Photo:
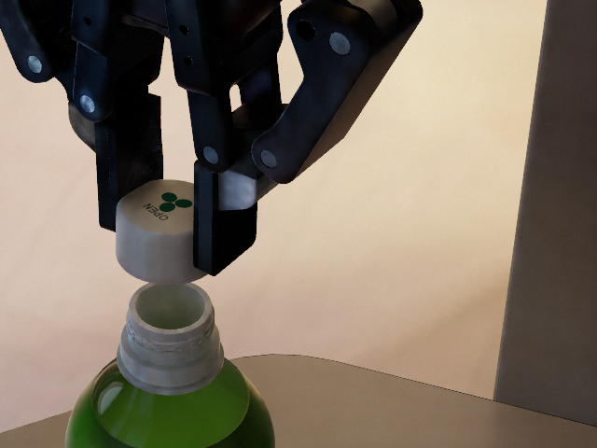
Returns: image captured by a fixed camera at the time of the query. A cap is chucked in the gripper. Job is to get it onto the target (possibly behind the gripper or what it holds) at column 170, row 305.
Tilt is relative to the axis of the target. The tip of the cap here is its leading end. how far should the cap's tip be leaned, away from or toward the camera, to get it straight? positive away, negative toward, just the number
+5°
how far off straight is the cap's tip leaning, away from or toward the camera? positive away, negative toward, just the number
-5°
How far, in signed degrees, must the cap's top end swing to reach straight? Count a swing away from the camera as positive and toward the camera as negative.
-5°
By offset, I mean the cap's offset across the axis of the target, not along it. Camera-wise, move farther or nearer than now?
Farther
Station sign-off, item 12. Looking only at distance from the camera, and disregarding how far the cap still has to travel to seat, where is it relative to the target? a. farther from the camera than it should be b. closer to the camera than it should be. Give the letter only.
b
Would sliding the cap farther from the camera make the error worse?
No
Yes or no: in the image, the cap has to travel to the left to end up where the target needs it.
No
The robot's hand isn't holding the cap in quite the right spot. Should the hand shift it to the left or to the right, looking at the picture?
It should shift it to the right.
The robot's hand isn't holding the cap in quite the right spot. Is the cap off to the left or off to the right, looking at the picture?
It's off to the left.
